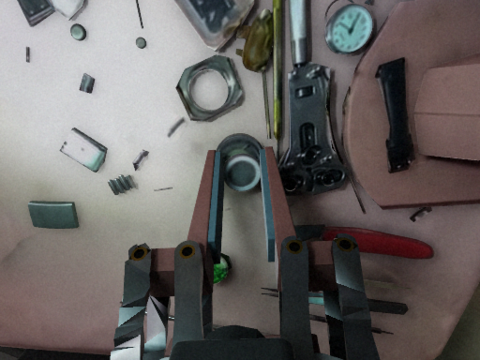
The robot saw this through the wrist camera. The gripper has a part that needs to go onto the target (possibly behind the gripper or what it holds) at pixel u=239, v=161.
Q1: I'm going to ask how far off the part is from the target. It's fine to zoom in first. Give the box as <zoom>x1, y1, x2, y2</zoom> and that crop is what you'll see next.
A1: <zoom>190, 100, 310, 220</zoom>
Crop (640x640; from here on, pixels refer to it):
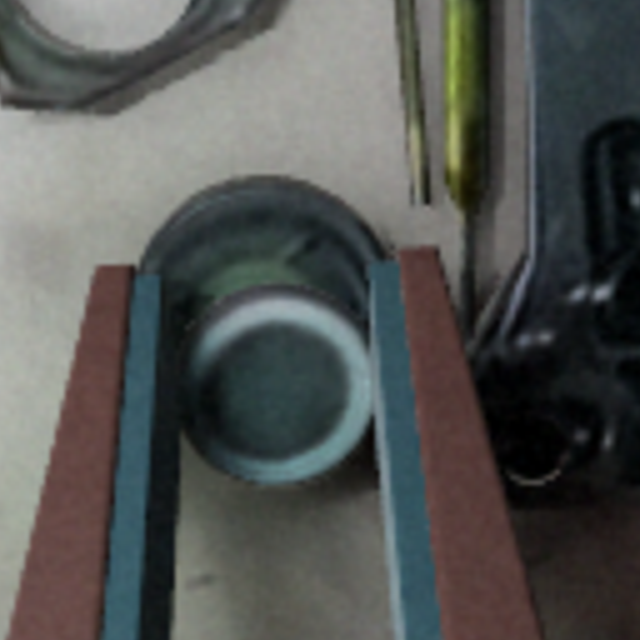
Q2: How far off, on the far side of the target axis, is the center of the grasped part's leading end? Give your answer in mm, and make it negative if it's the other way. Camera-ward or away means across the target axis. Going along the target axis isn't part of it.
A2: +4.8
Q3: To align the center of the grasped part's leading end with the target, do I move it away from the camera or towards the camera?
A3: Towards
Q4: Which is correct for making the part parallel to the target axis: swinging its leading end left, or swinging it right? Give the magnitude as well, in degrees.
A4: Left, 1 degree
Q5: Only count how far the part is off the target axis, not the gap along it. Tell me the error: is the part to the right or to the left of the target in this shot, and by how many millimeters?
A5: To the right, 1.9 millimeters
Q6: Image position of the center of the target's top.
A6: (263, 326)
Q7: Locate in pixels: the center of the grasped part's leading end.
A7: (277, 383)
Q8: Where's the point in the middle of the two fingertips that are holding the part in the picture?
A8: (272, 346)
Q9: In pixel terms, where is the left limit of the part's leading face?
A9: (171, 379)
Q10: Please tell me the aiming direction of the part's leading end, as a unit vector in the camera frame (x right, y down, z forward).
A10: [0.02, -0.29, 0.96]
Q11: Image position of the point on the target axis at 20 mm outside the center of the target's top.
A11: (260, 381)
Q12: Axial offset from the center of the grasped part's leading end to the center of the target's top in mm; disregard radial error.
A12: 6.7 mm
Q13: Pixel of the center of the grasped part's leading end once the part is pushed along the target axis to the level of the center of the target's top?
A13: (277, 365)
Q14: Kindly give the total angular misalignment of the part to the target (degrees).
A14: 4 degrees
